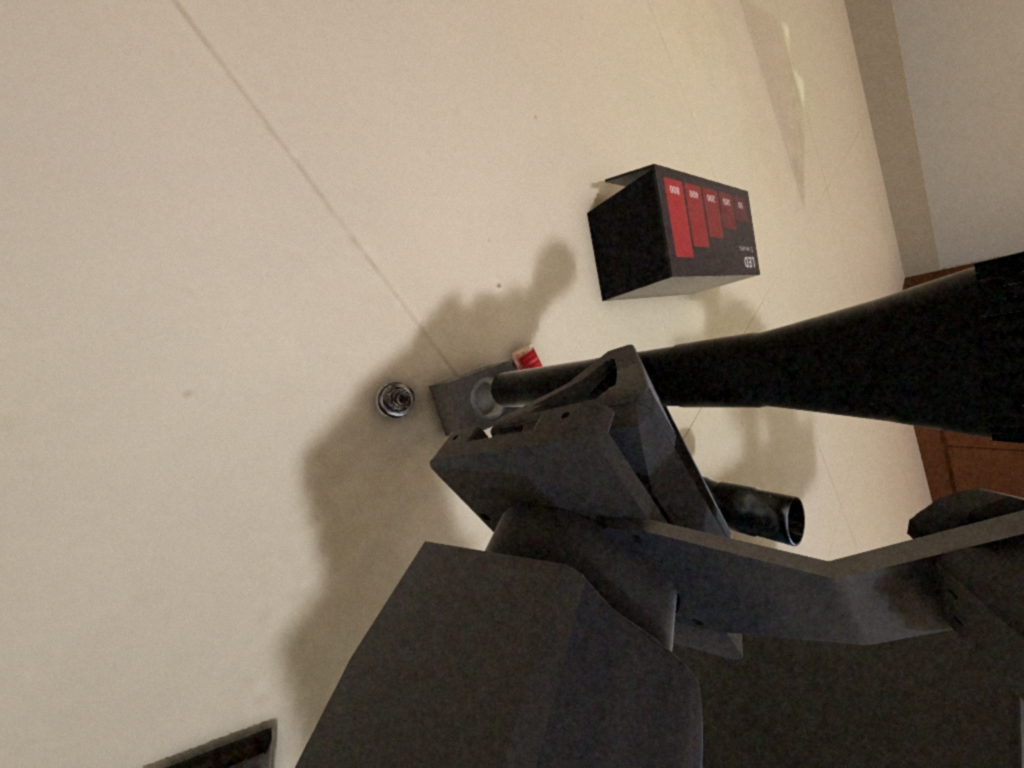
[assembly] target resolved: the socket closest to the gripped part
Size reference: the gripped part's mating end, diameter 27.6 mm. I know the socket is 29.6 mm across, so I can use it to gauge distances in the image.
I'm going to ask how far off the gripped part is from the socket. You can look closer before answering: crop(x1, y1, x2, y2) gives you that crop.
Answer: crop(450, 330, 590, 470)
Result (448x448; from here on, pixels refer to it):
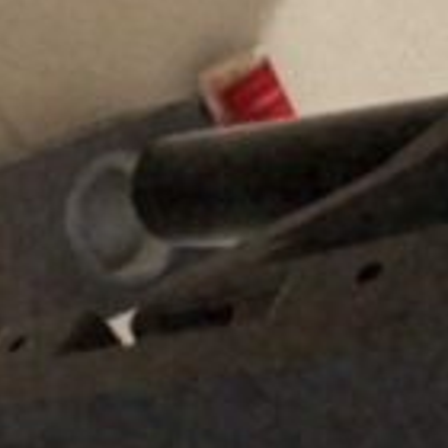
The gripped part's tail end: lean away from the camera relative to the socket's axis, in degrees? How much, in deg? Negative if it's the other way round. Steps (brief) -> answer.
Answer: If it were straight, the gripped part would be seen about 31° from end-on
It's seen about 34° from end-on
Its tail end leans 34 - 31 = 3° farther from the camera, so its leading end points closer to the camera
=> +3
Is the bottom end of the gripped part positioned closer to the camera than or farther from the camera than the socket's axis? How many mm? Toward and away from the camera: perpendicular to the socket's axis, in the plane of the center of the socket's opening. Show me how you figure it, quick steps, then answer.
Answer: Leading end at (176, 190), socket at (127, 217)
Gap along the axis ≈ 3.8 mm
Pushed straight in, it lands at (168, 191)
Its miss has a component of 42.9 px farther from the camera
Scale that way ≈ 3.44 px/mm
Offset = 42.9 / 3.44 = 12.5 mm
=> Farther, 12.5 mm
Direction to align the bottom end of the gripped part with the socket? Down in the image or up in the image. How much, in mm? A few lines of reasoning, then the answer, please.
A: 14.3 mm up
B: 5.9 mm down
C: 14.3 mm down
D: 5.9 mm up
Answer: Leading end at (176, 190), socket at (127, 217)
Gap along the axis ≈ 3.8 mm
Pushed straight in, it lands at (168, 191)
Its miss has a component of 23.5 px up in the image
Scale that way ≈ 3.96 px/mm
Offset = 23.5 / 3.96 = 5.9 mm
=> B
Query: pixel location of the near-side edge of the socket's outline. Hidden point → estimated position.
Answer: (73, 221)
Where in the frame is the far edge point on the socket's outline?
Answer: (177, 213)
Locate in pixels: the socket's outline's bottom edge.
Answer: (130, 277)
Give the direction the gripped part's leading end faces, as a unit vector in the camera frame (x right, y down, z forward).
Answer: [-0.58, 0.06, 0.81]
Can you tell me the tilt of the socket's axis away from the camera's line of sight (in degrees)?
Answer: 29 deg
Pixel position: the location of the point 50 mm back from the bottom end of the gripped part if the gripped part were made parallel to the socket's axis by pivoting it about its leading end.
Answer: (298, 180)
